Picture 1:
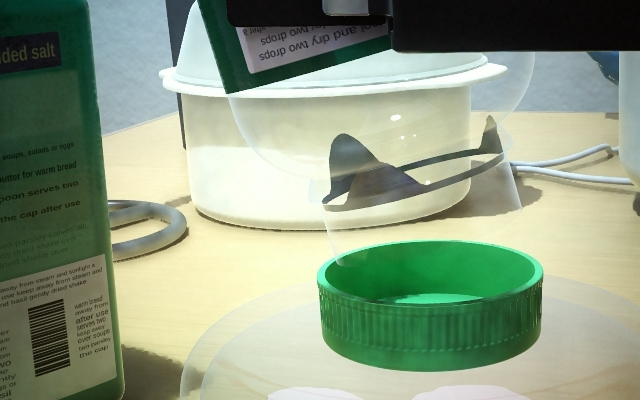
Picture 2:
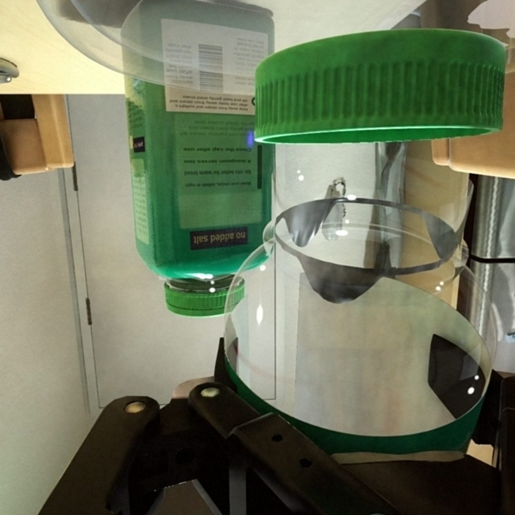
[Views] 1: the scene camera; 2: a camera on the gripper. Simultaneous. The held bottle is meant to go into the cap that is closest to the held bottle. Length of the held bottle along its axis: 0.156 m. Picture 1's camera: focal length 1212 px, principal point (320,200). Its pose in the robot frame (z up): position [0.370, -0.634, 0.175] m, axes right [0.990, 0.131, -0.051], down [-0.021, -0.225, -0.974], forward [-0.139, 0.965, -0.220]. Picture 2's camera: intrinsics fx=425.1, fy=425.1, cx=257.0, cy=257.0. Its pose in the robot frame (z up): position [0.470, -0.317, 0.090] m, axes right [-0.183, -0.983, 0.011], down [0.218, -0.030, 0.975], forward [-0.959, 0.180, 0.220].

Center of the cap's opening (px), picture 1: (428,271)
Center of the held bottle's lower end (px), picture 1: (428,234)
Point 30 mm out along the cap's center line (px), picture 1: (425,160)
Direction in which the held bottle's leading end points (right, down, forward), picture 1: [0.29, 0.95, 0.13]
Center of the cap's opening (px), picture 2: (369,135)
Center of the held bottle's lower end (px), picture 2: (368,175)
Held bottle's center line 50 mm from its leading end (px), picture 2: (350,330)
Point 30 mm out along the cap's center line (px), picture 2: (364,249)
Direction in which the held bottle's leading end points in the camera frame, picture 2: [-0.01, -0.89, -0.46]
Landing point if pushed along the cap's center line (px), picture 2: (369,135)
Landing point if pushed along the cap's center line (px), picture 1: (429,271)
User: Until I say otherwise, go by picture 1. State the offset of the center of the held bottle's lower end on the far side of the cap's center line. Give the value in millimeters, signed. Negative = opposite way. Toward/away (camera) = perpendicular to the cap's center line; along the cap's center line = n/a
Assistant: -0.1
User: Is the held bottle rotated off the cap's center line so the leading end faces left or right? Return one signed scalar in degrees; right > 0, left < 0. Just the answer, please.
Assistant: 14
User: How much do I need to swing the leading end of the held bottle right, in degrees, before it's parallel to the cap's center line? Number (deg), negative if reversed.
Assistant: -14
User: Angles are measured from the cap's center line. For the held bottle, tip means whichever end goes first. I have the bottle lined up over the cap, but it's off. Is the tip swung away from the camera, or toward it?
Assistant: Toward the camera.
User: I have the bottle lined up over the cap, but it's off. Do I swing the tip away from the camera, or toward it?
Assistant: Away from the camera.
